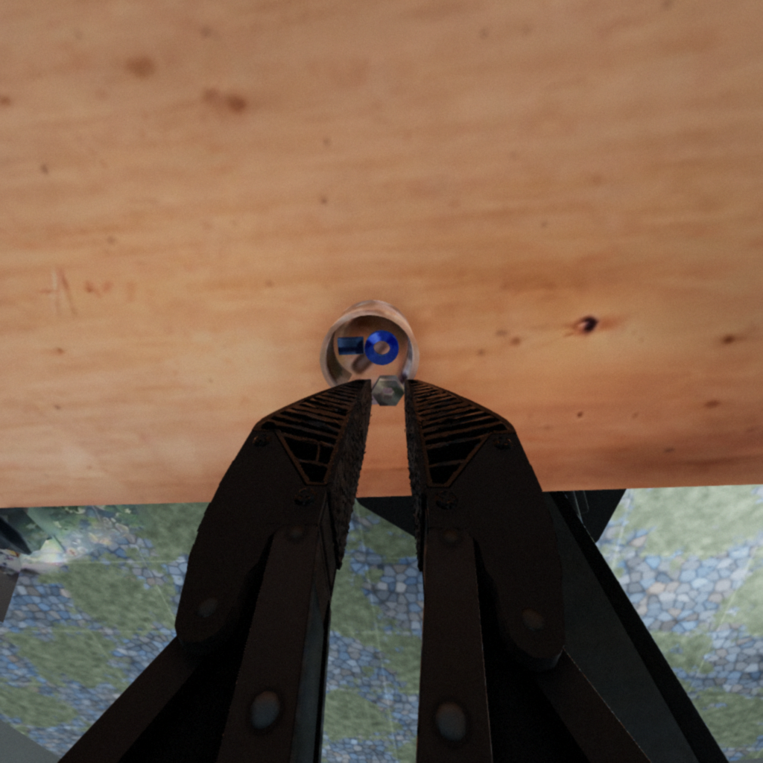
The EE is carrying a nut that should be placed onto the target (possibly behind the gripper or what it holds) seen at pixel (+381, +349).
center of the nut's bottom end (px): [388, 387]
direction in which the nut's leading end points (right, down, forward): [0.05, -0.44, 0.90]
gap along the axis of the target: 24.9 mm
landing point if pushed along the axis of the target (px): [390, 365]
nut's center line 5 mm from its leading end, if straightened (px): [387, 393]
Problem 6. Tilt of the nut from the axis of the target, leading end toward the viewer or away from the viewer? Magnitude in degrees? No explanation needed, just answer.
2.5° toward
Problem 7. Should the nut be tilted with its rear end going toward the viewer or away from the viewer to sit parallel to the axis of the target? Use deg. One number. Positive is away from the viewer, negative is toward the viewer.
-2.5
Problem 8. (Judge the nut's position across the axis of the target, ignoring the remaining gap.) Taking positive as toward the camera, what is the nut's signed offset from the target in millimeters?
-7.6 mm
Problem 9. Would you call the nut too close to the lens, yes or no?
No
